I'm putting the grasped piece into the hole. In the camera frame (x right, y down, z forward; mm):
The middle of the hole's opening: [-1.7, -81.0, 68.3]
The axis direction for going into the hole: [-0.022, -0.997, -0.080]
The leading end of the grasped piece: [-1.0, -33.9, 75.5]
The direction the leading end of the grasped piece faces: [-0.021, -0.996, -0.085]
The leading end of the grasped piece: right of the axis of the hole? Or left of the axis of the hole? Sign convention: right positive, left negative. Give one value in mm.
-0.3
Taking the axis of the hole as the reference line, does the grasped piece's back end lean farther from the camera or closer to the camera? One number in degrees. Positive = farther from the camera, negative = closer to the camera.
0
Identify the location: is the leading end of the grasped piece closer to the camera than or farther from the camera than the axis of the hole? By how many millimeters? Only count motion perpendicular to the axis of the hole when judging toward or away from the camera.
farther, 3.4 mm
